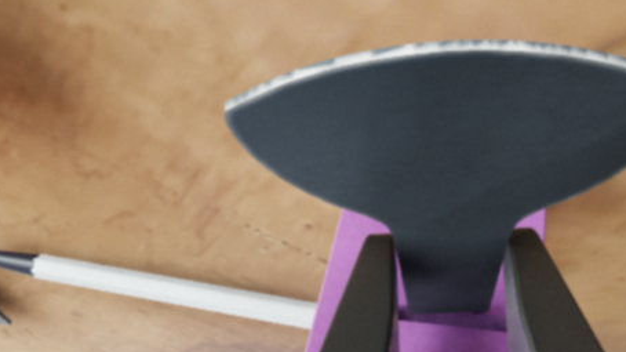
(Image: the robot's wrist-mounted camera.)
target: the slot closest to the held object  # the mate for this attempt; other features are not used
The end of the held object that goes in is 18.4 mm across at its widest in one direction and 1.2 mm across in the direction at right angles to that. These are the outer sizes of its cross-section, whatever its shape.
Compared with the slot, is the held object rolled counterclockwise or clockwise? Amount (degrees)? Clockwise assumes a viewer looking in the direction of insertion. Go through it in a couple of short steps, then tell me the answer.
Across its leading end, its midline runs from [409, 310] to [488, 308]
Matched to the slot, that would run from [409, 304] to [488, 314]
So it's rolled about 9° counterclockwise
So: 9° counterclockwise
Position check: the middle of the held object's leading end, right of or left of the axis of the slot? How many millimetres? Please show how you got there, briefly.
Leading end at [448, 309], slot at [450, 318]
Gap along the axis ≈ 0.2 mm
Pushed straight in, it lands at [448, 310]
Its miss has a component of 2.1 px left
Scale that way ≈ 5.76 px/mm
Offset = 2.1 / 5.76 = 0.4 mm
So: 0.4 mm left
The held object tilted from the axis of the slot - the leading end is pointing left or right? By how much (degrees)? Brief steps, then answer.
Leading end at [448, 309]
50 mm back along its center line: [453, 168]
If it were straight, that would be at [447, 99]
The difference has a component of 5.8 px right
At about 8.22 px/mm, that's 5.8 / 8.22 = 0.7 mm
Its rear end leans asin(0.7 / 50) = 1° that way, so its leading end points left
So: 1° left
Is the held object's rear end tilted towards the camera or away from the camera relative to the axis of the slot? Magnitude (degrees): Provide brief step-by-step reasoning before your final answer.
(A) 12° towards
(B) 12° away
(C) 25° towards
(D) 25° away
Leading end at [448, 309]
50 mm back along its center line: [453, 168]
If it were straight, that would be at [447, 99]
The difference has a component of 62.6 px towards the camera
At about 5.89 px/mm, that's 62.6 / 5.89 = 10.6 mm
Its rear end leans asin(10.6 / 50) = 12° that way, so its leading end points away from the camera
So: A
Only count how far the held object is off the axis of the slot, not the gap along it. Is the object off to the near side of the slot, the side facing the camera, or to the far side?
far
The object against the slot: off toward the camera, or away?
away
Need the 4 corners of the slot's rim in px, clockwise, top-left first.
[394, 304], [510, 316], [509, 332], [391, 319]
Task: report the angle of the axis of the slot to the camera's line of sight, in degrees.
31
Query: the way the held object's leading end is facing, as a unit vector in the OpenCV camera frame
[0.05, 0.46, 0.89]
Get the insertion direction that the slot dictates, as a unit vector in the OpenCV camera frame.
[0.06, 0.64, 0.77]
